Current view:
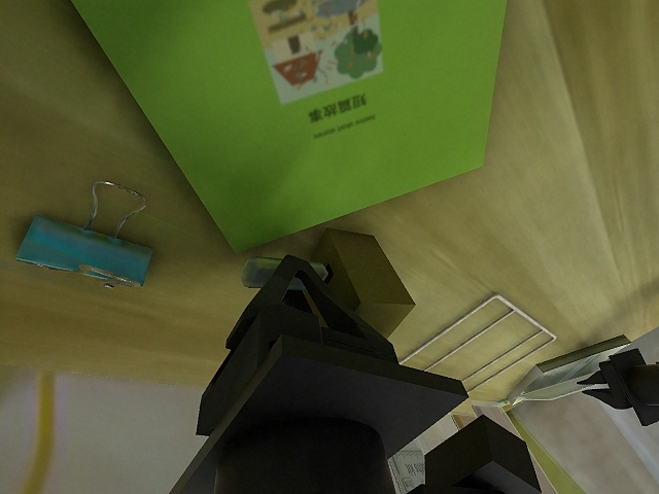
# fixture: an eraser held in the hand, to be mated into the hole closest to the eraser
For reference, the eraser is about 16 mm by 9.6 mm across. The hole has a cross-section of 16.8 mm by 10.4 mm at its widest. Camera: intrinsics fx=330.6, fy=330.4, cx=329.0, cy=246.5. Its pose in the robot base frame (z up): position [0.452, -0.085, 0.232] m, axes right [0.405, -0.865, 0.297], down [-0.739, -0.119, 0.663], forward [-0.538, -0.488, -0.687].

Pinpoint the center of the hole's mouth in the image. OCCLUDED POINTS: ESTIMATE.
(325, 277)

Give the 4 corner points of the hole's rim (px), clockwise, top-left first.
(328, 262), (333, 274), (322, 293), (318, 280)

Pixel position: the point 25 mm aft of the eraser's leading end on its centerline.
(286, 274)

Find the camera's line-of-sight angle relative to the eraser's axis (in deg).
51.4

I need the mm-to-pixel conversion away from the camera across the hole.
0.8

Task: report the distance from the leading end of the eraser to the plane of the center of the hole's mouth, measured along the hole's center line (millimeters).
2.8

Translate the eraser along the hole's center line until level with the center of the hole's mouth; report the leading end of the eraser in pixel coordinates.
(324, 277)

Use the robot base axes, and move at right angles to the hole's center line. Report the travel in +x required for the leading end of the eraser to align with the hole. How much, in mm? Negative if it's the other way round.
+0.9

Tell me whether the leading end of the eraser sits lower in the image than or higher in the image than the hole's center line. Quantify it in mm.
0.2 mm higher

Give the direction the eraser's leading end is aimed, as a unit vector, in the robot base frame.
[-0.12, -0.98, -0.13]

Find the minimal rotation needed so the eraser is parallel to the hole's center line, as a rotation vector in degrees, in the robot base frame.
[-8, 0, 7]

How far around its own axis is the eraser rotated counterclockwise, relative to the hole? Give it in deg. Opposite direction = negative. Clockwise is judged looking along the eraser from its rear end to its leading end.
+1.5

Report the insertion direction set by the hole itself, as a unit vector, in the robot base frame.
[0.00, -1.00, 0.00]

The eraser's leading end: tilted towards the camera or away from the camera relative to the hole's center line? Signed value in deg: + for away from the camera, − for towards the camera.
+10.3

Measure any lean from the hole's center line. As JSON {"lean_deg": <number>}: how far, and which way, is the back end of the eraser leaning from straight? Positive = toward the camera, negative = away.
{"lean_deg": 10.3}
